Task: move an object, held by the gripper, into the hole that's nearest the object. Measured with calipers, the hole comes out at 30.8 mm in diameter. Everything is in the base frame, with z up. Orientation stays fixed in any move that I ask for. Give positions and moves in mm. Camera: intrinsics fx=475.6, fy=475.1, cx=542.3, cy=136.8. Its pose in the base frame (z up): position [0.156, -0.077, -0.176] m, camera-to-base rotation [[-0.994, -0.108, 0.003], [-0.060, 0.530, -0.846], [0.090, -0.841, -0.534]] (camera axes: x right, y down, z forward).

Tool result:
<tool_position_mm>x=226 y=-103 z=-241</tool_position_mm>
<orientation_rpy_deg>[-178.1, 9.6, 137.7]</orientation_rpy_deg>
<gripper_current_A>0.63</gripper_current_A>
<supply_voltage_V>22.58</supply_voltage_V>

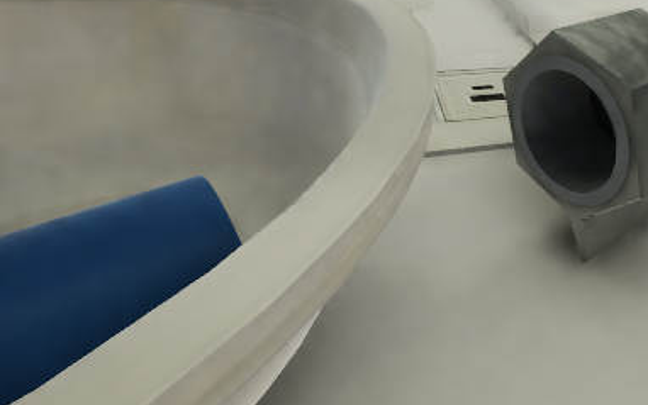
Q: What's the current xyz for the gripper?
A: x=226 y=-103 z=-241

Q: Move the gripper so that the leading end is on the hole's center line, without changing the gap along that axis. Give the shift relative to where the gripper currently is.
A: x=-5 y=5 z=2
